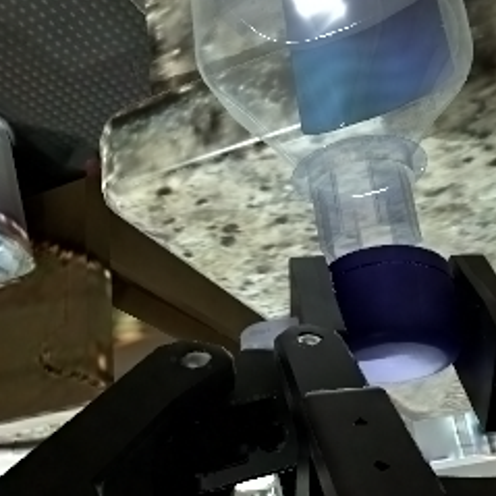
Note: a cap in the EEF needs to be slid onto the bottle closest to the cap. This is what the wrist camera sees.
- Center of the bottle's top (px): (371, 245)
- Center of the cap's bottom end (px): (384, 277)
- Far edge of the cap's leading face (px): (389, 306)
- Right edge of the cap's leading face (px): (452, 270)
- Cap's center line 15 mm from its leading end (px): (390, 339)
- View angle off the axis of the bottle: 66°
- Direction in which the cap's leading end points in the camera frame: [-0.01, -0.88, 0.48]
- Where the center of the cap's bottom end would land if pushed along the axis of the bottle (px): (377, 239)
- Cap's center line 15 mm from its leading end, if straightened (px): (396, 341)
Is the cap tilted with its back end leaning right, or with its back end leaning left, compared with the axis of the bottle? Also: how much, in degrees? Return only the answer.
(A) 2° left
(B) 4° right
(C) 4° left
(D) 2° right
C
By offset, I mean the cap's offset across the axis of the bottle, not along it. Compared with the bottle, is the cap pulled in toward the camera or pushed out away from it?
Pulled in
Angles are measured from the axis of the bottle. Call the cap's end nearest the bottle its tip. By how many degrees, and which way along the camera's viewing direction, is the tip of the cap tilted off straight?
7° away from the camera
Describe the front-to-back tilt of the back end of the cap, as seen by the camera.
Leaning toward the camera
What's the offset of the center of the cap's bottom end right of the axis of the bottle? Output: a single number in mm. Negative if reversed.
1.6
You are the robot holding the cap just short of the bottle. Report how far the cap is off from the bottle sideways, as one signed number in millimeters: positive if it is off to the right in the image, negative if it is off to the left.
+1.6 mm
